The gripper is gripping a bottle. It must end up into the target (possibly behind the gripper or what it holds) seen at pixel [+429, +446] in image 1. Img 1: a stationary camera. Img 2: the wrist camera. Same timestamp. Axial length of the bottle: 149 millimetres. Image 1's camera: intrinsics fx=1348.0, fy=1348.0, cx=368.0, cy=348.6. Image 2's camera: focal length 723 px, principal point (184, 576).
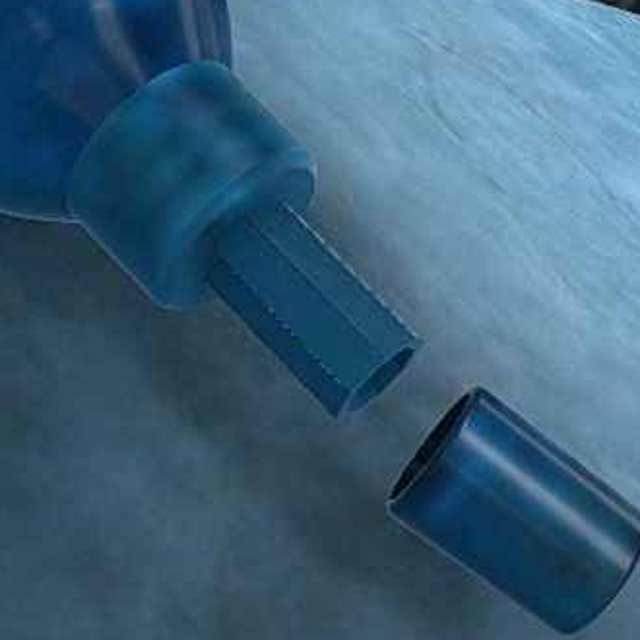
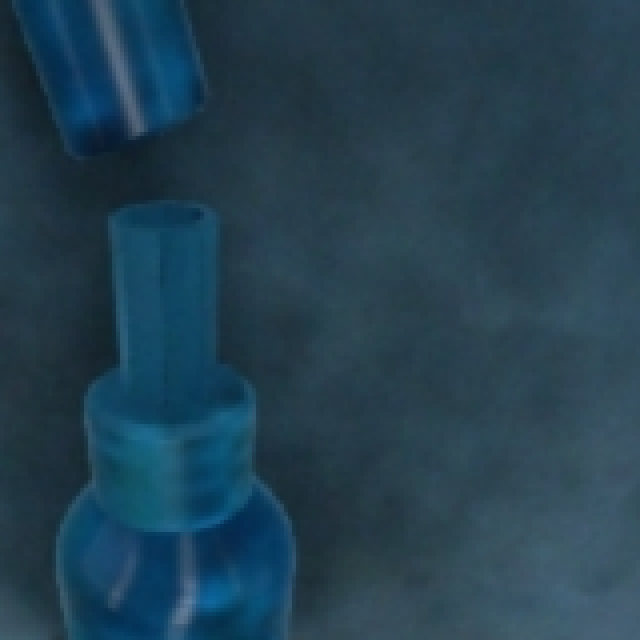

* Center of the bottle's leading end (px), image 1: (380, 380)
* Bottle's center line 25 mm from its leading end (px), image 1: (234, 229)
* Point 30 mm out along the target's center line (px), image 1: (217, 288)
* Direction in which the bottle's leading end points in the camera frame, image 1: [0.68, 0.70, -0.23]
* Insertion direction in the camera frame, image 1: [0.80, 0.60, 0.03]
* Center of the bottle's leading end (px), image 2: (163, 215)
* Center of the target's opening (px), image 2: (139, 129)
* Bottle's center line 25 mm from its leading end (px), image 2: (170, 398)
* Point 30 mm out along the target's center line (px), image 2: (212, 355)
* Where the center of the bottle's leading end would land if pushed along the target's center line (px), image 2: (136, 135)
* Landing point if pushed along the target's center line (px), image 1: (445, 428)
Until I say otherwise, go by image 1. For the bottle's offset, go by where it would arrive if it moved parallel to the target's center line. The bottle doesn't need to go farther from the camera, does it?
Yes, it does.
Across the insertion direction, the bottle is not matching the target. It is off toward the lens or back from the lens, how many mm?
Toward the lens, 1.4 mm.
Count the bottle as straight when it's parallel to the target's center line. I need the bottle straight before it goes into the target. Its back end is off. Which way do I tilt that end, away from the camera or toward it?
Toward the camera.
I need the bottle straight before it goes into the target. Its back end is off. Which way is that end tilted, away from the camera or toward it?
Away from the camera.
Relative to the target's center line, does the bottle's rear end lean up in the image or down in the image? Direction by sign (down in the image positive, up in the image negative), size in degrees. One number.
-9
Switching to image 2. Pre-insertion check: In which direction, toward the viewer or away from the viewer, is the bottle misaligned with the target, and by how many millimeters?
Toward the viewer, 3.0 mm
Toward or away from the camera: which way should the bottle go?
Away from the camera
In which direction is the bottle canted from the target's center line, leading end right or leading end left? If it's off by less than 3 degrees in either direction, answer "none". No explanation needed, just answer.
Right
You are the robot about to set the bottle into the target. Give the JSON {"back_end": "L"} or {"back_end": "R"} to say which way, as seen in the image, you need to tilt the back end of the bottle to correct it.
{"back_end": "R"}
